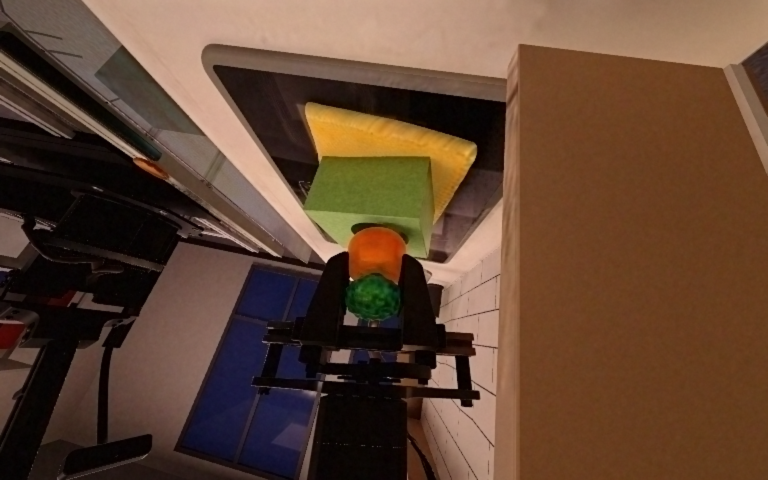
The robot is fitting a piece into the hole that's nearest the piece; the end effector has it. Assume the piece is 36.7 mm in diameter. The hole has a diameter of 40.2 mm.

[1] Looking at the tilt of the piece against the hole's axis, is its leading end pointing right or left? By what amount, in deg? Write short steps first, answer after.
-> Leading end at (377, 243)
30 mm back along its center line: (375, 284)
If it were straight, that would be at (367, 289)
The difference has a component of 6.5 px right
At about 1.72 px/mm, that's 6.5 / 1.72 = 3.8 mm
Its back end leans asin(3.8 / 30) = 7° that way, so its leading end points left
So: left, 7°
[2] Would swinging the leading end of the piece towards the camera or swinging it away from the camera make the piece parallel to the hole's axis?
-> towards
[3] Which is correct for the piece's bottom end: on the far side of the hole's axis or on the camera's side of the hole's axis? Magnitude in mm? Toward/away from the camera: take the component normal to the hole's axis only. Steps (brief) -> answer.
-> Leading end at (377, 243), hole at (379, 236)
Gap along the axis ≈ 8.2 mm
Pushed straight in, it lands at (380, 232)
Its miss has a component of 4.0 px towards the camera
Scale that way ≈ 0.55 px/mm
Offset = 4.0 / 0.55 = 7.3 mm
So: camera's side, 7.3 mm
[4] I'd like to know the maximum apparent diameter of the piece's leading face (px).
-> 52 px
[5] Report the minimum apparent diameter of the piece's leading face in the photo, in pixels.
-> 33 px
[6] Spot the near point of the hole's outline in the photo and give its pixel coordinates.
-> (382, 224)
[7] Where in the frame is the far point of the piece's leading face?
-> (375, 259)
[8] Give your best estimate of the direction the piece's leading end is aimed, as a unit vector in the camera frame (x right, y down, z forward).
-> [0.03, -0.76, 0.65]
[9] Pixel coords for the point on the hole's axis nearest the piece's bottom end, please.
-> (377, 247)
